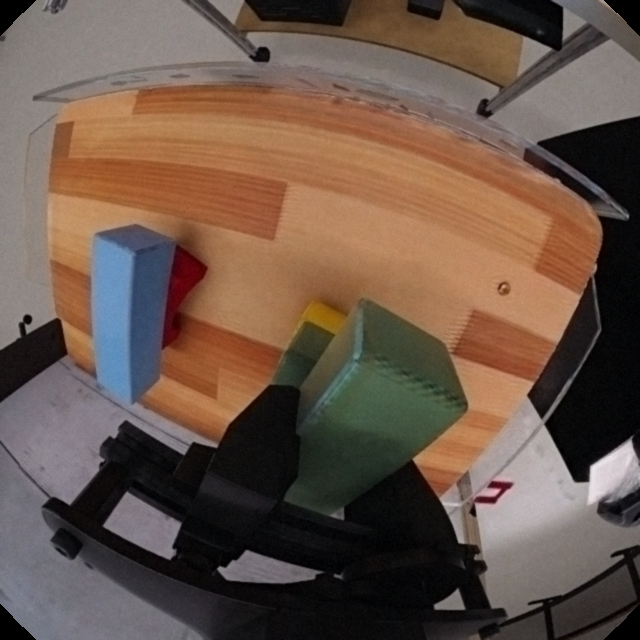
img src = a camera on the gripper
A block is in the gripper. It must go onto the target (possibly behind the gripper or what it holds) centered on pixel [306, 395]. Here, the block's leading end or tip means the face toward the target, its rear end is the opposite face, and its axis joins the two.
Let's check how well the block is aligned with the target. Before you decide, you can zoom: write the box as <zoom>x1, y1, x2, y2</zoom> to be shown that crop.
<zoom>190, 250, 480, 540</zoom>
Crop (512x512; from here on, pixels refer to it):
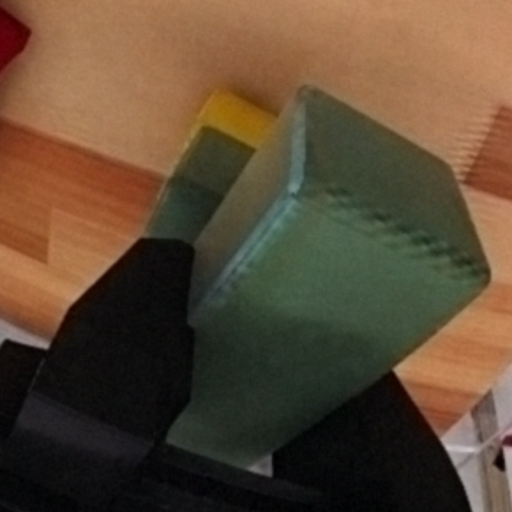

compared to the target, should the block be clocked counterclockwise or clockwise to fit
counterclockwise

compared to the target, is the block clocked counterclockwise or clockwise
clockwise

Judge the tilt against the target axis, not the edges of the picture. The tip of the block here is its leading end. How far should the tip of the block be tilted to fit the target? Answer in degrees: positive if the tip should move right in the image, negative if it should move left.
+4°

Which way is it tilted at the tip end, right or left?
left

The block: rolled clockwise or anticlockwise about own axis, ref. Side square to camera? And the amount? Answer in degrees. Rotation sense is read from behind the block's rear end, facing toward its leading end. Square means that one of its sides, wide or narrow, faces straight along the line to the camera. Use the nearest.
clockwise, 24°

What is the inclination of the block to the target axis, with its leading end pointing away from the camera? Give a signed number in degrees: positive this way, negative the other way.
-3

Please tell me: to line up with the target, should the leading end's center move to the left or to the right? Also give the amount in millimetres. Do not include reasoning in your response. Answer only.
left, 10.9 mm

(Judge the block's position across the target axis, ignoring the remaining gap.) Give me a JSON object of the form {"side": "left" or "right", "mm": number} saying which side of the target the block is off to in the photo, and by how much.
{"side": "right", "mm": 10.9}

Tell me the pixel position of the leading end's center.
[250, 288]

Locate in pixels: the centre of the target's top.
[205, 256]

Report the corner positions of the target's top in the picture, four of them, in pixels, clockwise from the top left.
[161, 174], [297, 233], [243, 324], [125, 274]

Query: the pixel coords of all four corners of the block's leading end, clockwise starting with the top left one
[303, 75], [453, 162], [218, 404], [112, 360]

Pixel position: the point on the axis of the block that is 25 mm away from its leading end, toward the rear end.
[235, 392]

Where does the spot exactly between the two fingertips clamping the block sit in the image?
[236, 329]

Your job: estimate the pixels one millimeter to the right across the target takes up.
4.7

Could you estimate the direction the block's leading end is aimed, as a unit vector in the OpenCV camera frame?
[0.13, -0.45, 0.88]

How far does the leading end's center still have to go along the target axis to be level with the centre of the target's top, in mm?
7.9 mm

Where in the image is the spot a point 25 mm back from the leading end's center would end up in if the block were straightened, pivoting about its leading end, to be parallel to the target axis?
[226, 384]

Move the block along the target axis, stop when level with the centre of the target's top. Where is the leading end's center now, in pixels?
[256, 264]
